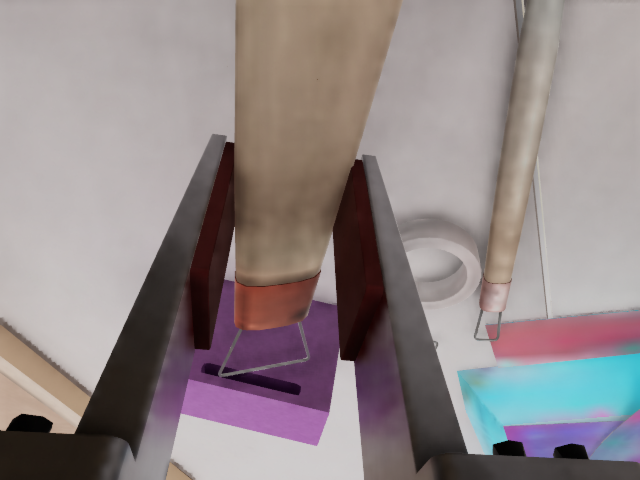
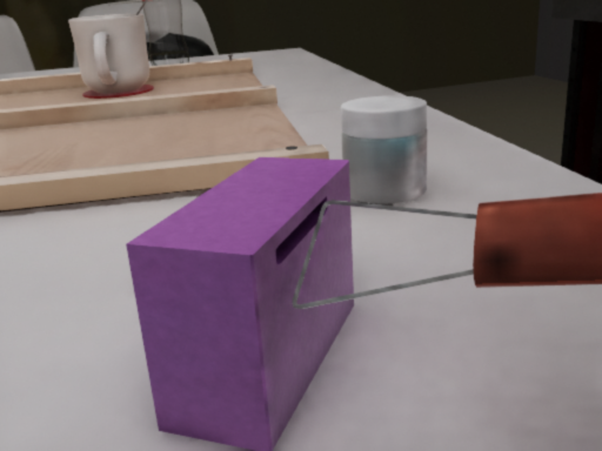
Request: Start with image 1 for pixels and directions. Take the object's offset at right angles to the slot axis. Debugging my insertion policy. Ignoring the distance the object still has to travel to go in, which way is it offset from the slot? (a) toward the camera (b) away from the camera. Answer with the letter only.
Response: b
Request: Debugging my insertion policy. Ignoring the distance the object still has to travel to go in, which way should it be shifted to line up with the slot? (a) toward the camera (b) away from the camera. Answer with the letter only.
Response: a
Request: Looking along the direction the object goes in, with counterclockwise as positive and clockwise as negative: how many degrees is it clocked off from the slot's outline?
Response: 25.7°
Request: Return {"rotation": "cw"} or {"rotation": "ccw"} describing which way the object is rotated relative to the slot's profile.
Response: {"rotation": "ccw"}
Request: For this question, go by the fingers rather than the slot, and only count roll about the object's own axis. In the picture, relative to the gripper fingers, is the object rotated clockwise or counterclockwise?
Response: It's rotated counterclockwise.
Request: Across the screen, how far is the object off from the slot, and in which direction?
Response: 5.6 mm to the right
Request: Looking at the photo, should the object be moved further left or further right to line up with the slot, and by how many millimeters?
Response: Further left, 5.6 mm
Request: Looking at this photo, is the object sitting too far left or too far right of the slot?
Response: It's sitting too far right.
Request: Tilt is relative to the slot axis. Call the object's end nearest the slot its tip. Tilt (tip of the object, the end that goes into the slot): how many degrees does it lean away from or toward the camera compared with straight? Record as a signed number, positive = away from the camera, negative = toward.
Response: 9.3°
